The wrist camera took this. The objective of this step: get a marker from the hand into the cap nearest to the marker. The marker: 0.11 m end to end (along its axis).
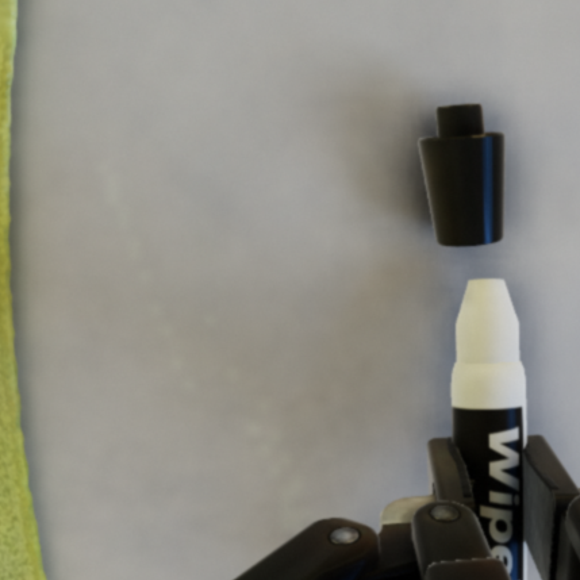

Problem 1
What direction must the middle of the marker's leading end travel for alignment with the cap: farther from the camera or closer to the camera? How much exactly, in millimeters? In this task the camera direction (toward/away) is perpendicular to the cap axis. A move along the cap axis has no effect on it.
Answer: Farther, 0.2 mm

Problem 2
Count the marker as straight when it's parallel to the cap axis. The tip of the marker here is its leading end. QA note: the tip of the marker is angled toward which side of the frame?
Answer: Right

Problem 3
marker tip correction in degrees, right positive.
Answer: -2.6

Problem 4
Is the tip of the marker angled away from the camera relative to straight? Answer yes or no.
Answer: yes

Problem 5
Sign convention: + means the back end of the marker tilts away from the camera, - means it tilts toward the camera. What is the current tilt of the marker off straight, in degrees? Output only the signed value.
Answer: -17.2
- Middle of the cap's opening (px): (469, 238)
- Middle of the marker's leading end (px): (486, 280)
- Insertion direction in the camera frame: [-0.10, -0.91, -0.39]
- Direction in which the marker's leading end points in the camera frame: [-0.02, -0.99, -0.11]
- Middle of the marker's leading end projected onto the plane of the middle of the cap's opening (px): (483, 237)
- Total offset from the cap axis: 3.0 mm
